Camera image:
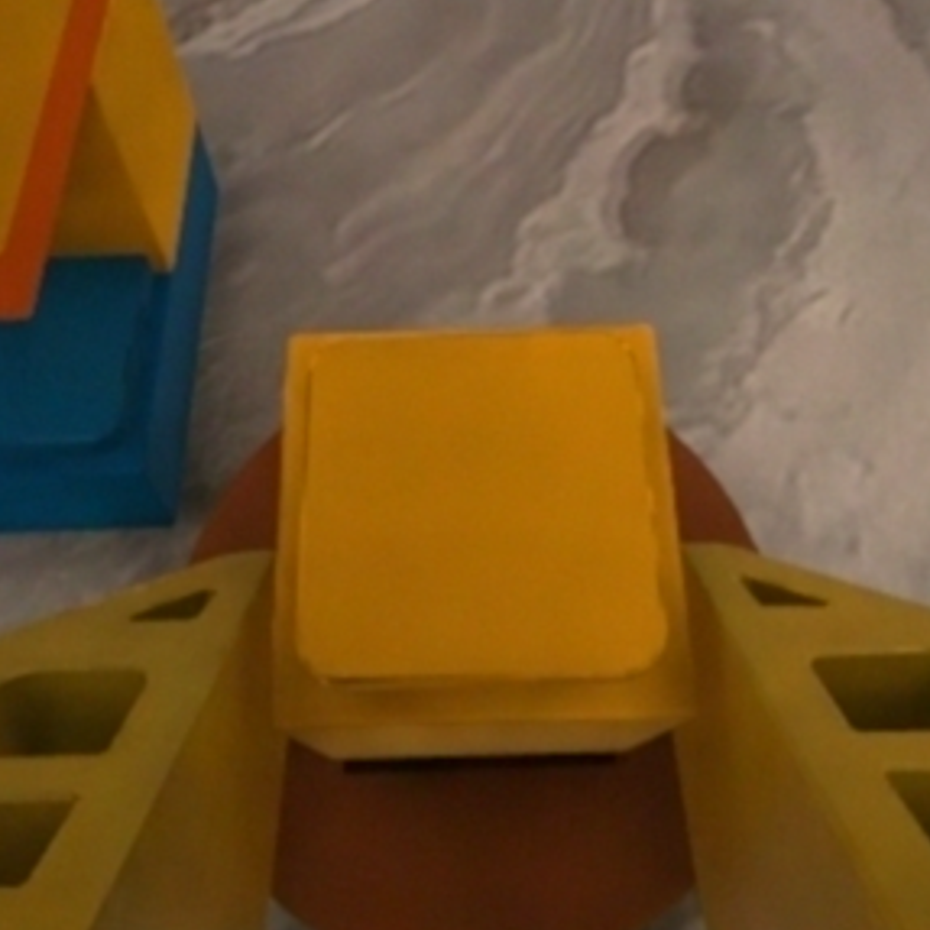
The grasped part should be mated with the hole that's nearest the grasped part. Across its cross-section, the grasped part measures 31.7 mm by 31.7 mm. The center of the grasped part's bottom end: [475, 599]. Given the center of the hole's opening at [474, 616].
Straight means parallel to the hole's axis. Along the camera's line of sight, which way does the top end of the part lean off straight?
Toward the camera
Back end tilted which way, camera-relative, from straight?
Toward the camera.
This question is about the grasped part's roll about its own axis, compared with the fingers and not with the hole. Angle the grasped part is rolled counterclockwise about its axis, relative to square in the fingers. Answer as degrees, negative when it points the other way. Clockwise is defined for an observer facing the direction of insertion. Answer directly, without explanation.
1
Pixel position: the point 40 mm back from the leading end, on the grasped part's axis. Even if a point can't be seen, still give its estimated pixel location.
[476, 503]
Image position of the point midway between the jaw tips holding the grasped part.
[478, 589]
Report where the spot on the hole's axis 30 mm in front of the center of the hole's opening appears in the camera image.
[472, 517]
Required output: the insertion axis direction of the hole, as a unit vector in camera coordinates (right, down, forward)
[0.02, 0.57, 0.82]
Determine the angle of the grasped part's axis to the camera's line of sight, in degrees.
10°
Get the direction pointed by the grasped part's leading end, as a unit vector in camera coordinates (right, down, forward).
[0.01, 0.46, 0.89]
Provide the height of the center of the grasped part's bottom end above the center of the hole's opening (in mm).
6 mm
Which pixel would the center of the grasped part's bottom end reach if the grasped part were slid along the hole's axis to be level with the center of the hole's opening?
[475, 615]
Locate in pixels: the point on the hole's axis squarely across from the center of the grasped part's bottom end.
[473, 601]
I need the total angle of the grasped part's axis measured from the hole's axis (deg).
8°
